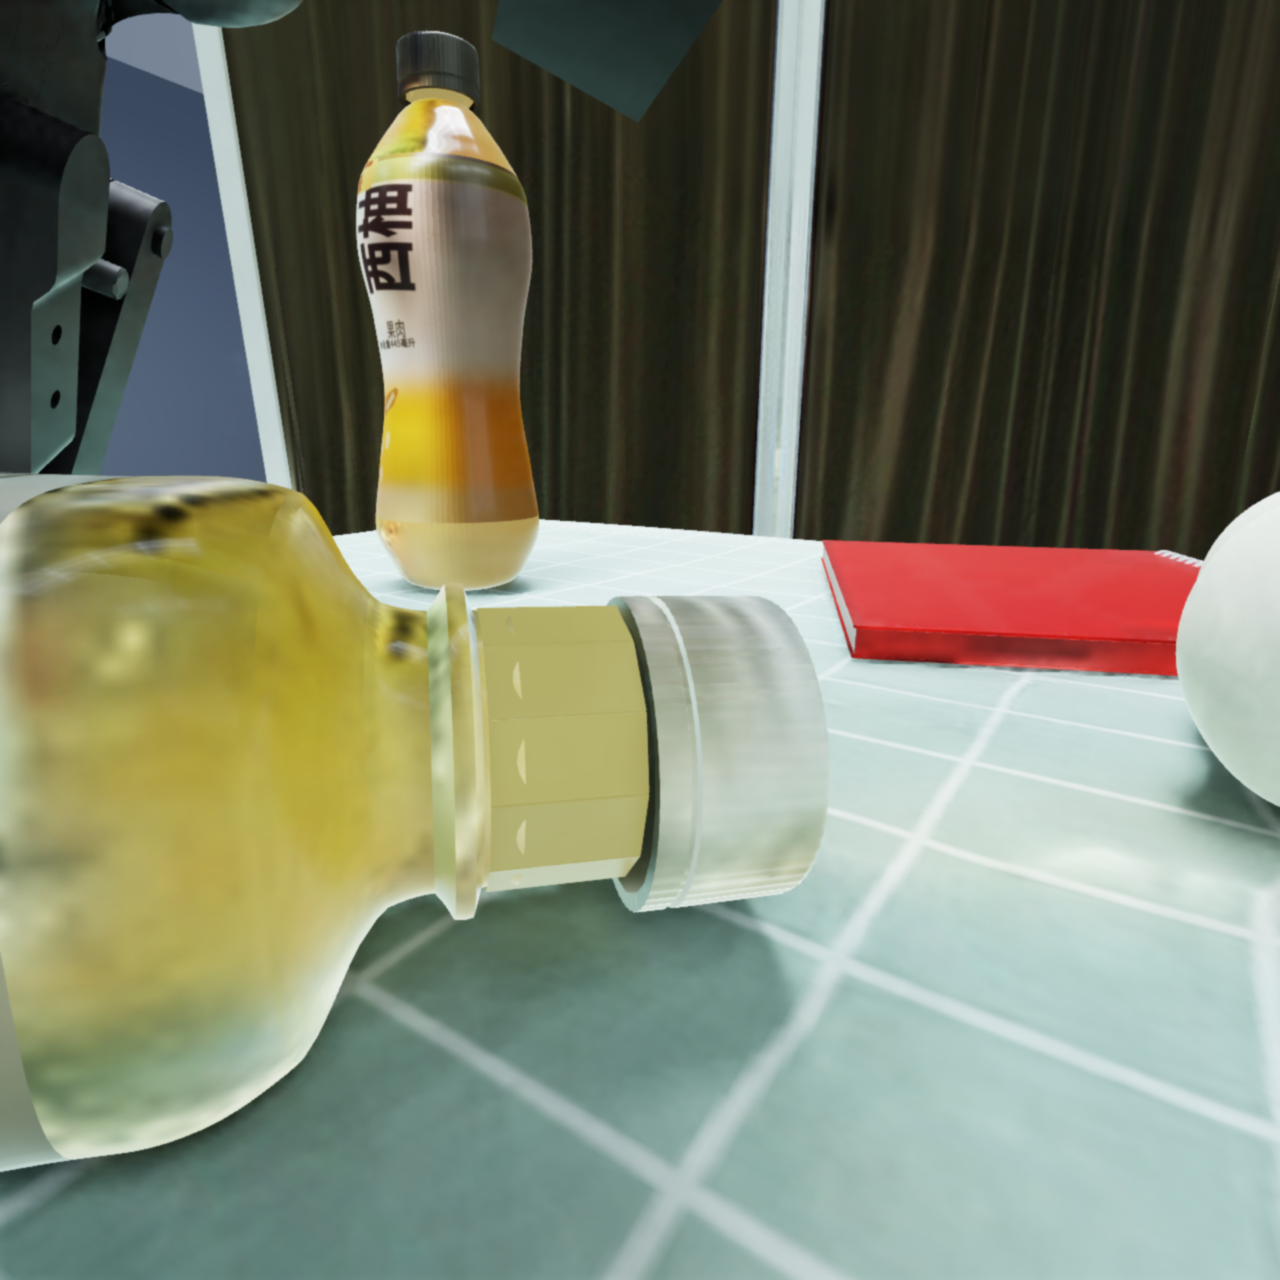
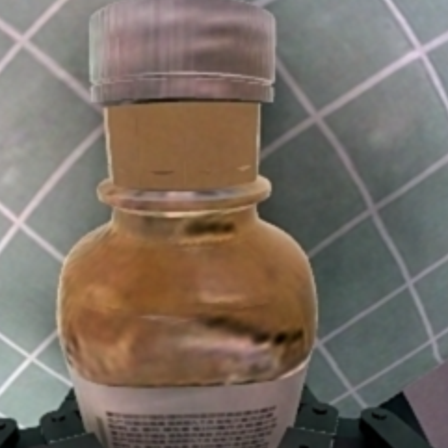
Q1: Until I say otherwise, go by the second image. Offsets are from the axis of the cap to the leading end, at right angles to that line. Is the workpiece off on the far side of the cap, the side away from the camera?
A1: No
